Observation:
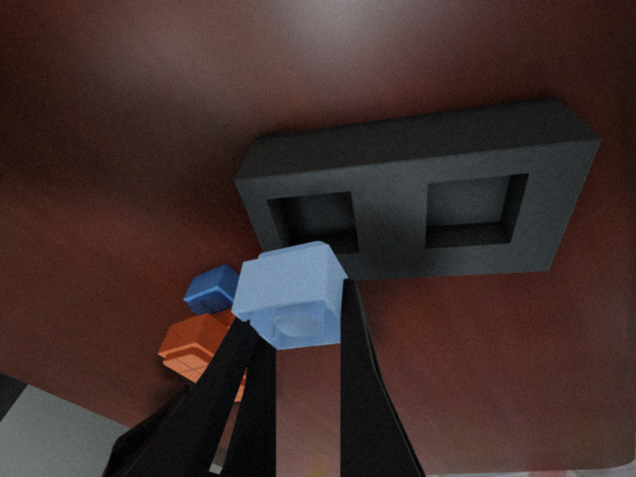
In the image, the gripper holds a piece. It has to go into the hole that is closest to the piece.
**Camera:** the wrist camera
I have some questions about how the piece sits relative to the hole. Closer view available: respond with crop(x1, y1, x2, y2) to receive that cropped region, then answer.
crop(200, 150, 420, 370)
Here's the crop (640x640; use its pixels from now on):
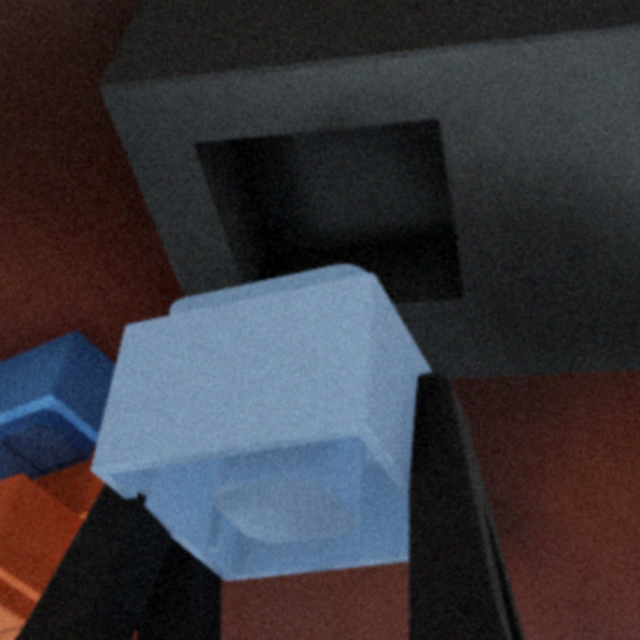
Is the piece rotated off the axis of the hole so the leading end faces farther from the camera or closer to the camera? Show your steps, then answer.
Leading end at (302, 340)
20 mm back along its center line: (288, 482)
If it were straight, that would be at (280, 470)
The difference has a component of 12.0 px farther from the camera
At about 5.01 px/mm, that's 12.0 / 5.01 = 2.4 mm
Its back end leans asin(2.4 / 20) = 7° that way, so its leading end points closer to the camera
=> closer
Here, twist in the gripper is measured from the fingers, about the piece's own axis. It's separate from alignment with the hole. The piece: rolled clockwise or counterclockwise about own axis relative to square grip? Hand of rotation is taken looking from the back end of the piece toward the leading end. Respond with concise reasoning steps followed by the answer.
Across its leading end, its midline runs from (211, 357) to (400, 321)
Square in the fingers, that would run from (206, 350) to (403, 328)
So it's rolled about 7° counterclockwise
=> counterclockwise
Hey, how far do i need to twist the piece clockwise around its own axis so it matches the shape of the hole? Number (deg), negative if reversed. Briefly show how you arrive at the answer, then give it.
Across its leading end, its midline runs from (211, 357) to (400, 321)
Matched to the hole, that would run from (204, 346) to (405, 332)
So it's rolled about 11° counterclockwise
=> 11
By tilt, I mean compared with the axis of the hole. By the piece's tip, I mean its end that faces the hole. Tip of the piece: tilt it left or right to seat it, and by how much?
Right by 3°
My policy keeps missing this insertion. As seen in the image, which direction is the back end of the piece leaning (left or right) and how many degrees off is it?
Right, 3 degrees
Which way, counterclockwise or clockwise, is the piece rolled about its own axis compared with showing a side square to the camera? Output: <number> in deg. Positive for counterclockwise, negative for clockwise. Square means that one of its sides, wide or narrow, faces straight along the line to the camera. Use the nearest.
27
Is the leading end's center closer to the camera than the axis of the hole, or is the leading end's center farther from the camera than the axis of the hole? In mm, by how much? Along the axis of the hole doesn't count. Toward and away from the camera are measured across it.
closer, 0.8 mm
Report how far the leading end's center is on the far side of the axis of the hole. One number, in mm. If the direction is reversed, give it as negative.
-0.8
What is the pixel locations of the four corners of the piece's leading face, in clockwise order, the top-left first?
(160, 299), (361, 255), (433, 377), (255, 407)
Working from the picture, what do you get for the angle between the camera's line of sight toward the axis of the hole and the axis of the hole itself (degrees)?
41°
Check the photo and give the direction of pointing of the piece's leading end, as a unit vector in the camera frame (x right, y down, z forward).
[0.05, -0.77, 0.64]
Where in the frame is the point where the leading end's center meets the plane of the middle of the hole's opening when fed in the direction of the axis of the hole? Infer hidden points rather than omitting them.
(322, 219)
